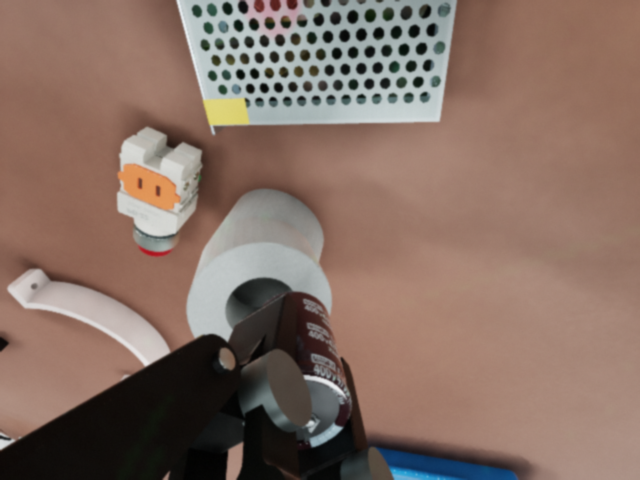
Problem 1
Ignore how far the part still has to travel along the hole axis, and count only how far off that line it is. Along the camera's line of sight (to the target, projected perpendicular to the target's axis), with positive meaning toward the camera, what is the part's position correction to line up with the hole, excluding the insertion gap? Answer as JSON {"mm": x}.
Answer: {"mm": -1.5}
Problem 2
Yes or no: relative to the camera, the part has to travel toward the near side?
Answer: No
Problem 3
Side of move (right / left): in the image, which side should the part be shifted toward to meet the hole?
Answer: Left
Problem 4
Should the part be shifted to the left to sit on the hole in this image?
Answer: Yes
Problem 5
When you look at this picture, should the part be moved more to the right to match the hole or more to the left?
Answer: left
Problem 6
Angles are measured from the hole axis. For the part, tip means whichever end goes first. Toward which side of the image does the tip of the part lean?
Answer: Right
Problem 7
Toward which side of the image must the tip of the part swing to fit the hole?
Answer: Left
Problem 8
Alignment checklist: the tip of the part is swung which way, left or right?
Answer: right
